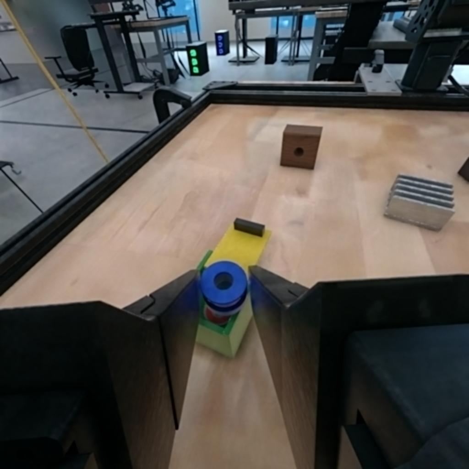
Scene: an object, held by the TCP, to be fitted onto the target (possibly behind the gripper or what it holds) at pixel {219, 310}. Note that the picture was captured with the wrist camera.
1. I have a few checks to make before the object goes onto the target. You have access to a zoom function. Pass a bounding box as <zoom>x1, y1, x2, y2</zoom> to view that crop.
<zoom>180, 260, 300, 380</zoom>
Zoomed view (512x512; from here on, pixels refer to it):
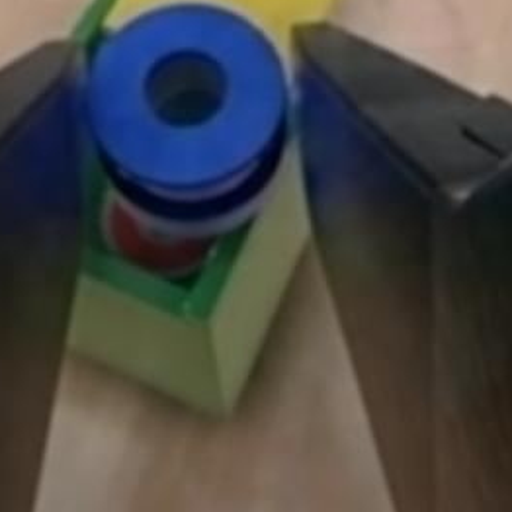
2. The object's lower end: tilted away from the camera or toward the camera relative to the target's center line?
away
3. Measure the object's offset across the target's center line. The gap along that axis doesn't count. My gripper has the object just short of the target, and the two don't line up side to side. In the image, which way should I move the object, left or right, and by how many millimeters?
Left, 4.7 mm
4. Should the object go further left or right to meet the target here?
left
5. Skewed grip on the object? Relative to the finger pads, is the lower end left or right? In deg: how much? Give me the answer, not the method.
right, 1 degree
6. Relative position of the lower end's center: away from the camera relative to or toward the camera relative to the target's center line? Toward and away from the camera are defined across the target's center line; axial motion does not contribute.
toward
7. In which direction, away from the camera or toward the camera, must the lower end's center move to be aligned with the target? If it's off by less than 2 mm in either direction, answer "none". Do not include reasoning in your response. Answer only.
away
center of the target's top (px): (167, 213)
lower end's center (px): (194, 146)
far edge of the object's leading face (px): (178, 65)
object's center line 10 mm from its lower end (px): (188, 105)
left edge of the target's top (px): (98, 228)
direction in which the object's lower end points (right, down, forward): [0.04, 0.62, 0.79]
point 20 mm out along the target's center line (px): (151, 137)
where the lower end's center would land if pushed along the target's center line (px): (214, 268)
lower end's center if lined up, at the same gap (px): (140, 86)
